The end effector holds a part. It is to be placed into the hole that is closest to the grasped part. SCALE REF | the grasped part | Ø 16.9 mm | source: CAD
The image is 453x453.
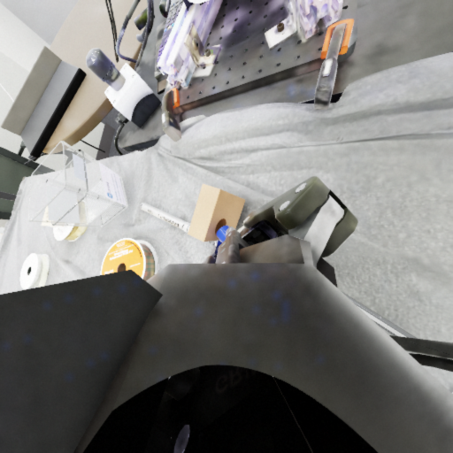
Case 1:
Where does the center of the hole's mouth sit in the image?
x=220, y=227

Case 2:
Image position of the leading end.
x=222, y=231

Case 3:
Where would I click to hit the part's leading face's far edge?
x=226, y=232

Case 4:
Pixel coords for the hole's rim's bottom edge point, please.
x=217, y=236

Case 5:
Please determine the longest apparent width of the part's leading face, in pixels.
16

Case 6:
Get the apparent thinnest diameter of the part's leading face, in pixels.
8

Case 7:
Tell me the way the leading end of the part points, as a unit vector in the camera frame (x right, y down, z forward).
[-0.56, -0.66, 0.50]

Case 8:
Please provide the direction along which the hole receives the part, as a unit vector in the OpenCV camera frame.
[-0.82, -0.35, 0.45]

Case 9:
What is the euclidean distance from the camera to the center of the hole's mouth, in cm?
18.7 cm

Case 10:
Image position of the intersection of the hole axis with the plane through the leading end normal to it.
x=224, y=229

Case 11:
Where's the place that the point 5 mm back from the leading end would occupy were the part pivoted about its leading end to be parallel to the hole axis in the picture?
x=226, y=232

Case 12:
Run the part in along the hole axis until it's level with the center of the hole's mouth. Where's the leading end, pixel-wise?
x=218, y=229

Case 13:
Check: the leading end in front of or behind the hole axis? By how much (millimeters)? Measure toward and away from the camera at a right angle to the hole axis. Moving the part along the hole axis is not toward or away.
Hard to tell from this view: somewhere between 10.0 mm in front and 1.0 mm behind. A closer look or another angle would help.

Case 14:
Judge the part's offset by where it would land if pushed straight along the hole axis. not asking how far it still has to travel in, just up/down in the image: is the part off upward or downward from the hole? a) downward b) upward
a

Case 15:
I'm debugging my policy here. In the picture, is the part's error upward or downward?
Downward

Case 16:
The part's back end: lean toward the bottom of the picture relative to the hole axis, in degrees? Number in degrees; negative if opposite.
+23

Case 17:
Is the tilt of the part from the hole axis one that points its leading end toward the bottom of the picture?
No

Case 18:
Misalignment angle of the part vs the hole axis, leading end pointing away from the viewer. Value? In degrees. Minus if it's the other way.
+5

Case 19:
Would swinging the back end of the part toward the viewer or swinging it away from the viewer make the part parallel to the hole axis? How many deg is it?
5° away
